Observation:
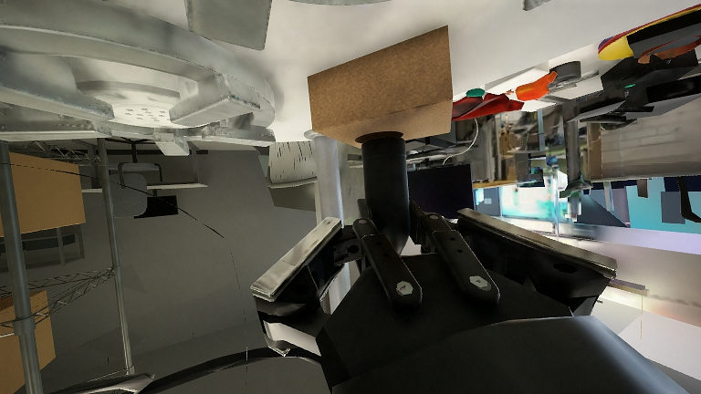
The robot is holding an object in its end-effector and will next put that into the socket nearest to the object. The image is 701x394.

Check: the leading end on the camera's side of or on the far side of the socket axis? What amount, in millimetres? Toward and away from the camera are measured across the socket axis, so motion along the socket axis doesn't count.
Can't tell exactly from this view: probably between 6.0 mm to the camera's side and 8.0 mm to the far side. I'd look again from closer, or from another side.
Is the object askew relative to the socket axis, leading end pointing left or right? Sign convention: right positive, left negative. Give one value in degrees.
1
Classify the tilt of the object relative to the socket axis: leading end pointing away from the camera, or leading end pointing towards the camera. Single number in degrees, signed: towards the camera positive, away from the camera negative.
-1
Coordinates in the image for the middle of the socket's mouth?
(378, 138)
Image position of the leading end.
(382, 141)
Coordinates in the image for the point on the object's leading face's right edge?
(405, 139)
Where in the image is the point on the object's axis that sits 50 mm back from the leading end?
(387, 209)
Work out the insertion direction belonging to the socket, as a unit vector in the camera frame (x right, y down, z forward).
[-0.09, -0.99, -0.04]
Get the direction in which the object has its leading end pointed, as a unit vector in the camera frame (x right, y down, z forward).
[-0.07, -1.00, -0.02]
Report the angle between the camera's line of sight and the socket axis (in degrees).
78°
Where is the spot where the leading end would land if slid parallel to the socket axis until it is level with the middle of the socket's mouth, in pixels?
(382, 138)
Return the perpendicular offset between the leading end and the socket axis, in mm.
4.6 mm
